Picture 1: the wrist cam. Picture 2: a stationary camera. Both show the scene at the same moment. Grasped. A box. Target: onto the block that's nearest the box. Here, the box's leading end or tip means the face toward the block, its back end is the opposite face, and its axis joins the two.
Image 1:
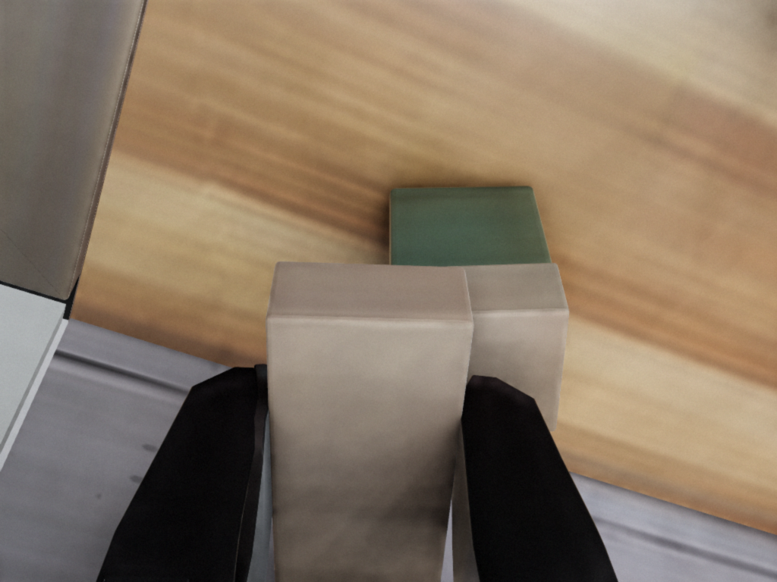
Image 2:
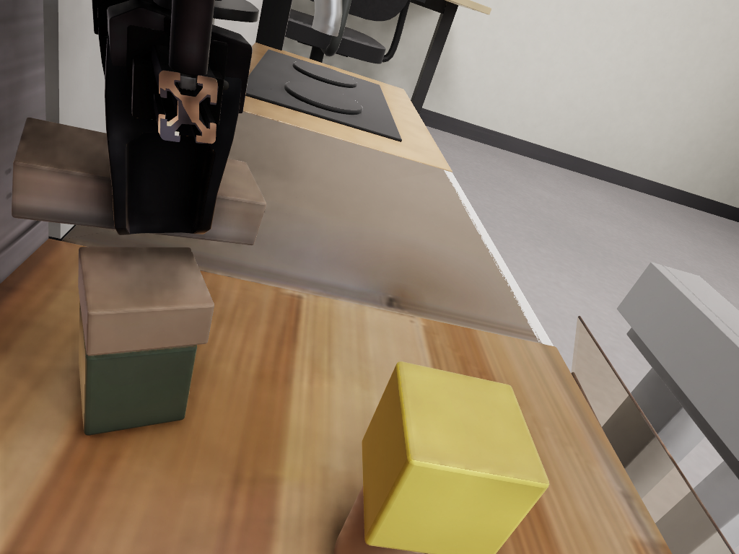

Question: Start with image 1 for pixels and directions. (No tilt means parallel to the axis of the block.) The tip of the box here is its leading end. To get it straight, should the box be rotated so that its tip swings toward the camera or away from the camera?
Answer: Toward the camera
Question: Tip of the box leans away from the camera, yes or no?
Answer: Yes
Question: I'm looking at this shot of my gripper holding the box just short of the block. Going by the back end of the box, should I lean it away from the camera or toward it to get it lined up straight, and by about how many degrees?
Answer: Away from the camera, 4°
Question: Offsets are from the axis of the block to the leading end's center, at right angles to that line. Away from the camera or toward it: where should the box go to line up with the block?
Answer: Away from it
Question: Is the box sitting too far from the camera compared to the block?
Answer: No
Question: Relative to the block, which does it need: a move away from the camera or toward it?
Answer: away
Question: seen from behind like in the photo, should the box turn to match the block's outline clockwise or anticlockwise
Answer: anticlockwise
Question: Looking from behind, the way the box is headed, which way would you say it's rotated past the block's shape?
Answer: Clockwise.
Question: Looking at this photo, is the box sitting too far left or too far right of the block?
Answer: It's sitting too far left.
